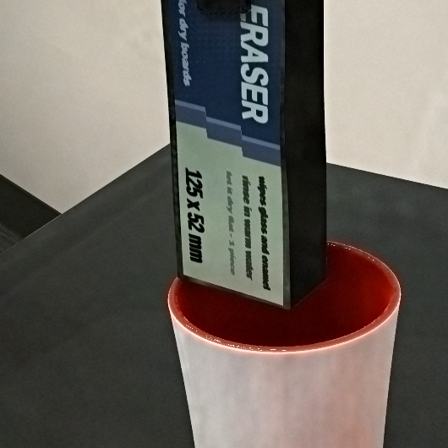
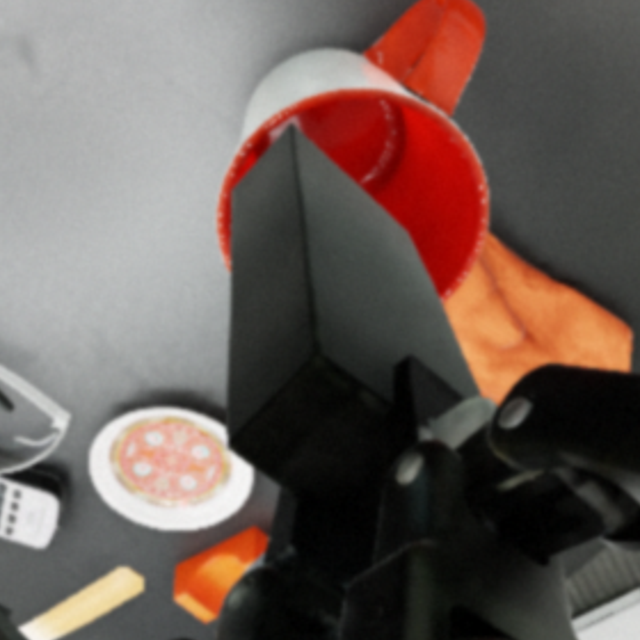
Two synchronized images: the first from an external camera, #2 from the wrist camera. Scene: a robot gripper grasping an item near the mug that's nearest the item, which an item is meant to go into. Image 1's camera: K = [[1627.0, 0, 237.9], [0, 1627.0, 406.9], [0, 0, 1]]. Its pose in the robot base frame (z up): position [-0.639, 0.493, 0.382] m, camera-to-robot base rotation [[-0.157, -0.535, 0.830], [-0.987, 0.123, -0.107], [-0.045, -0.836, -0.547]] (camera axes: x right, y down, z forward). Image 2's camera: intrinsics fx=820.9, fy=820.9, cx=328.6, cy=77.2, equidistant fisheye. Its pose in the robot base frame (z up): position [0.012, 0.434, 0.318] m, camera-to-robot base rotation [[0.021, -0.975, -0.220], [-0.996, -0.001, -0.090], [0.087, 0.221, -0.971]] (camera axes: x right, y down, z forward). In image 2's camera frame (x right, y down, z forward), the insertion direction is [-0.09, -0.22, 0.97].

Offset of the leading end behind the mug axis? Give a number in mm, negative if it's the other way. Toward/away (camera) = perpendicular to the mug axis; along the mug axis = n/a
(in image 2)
-9
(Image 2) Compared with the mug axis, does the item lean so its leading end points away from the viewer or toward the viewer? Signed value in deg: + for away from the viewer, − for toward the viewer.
0
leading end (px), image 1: (251, 278)
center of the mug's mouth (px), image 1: (283, 290)
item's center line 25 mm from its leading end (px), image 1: (249, 221)
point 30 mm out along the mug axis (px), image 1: (281, 220)
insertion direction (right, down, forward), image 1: [0.05, 0.84, 0.55]
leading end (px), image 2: (320, 209)
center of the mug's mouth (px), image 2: (355, 223)
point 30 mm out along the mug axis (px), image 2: (367, 263)
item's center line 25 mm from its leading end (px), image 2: (328, 241)
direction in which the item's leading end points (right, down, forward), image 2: [-0.09, -0.22, 0.97]
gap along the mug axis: 3 mm
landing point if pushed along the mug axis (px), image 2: (320, 205)
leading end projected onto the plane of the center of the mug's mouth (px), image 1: (251, 285)
